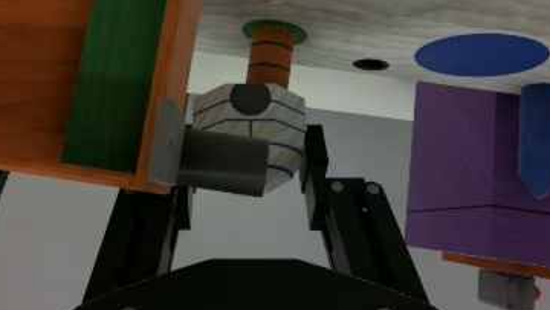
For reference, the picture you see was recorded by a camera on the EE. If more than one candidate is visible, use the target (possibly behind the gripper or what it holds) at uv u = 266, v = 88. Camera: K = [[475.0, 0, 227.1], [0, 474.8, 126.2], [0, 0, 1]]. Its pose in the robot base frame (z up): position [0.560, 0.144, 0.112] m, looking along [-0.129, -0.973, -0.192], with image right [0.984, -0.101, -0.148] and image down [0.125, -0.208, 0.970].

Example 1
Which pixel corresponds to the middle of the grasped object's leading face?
(248, 107)
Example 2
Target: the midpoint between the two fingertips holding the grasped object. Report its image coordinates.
(248, 141)
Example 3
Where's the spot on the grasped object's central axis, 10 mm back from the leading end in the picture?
(248, 133)
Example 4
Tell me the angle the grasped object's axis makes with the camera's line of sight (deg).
65
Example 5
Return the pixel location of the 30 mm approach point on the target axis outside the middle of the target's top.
(255, 171)
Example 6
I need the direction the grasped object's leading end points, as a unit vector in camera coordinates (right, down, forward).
[0.00, -0.93, 0.38]
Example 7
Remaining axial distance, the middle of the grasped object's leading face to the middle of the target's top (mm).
8 mm
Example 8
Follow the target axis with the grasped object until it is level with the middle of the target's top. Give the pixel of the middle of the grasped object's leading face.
(251, 87)
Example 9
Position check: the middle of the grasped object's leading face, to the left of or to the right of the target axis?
left
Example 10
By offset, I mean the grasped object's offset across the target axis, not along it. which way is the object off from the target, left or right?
left
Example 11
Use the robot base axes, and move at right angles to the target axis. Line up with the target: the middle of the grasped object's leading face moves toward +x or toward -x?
+x
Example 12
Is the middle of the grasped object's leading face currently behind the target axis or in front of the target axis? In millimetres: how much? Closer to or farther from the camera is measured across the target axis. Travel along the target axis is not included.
1 mm behind
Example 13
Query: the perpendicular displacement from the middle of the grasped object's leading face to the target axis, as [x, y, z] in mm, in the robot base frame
[5.5, 0.2, 0.0]
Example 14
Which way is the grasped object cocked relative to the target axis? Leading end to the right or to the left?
left
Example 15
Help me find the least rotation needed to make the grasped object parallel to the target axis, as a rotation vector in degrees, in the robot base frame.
[10, -9, 0]
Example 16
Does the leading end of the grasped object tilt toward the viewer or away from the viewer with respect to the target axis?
away
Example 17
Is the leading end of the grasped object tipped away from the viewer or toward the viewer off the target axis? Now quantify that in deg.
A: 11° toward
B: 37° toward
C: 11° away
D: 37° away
C
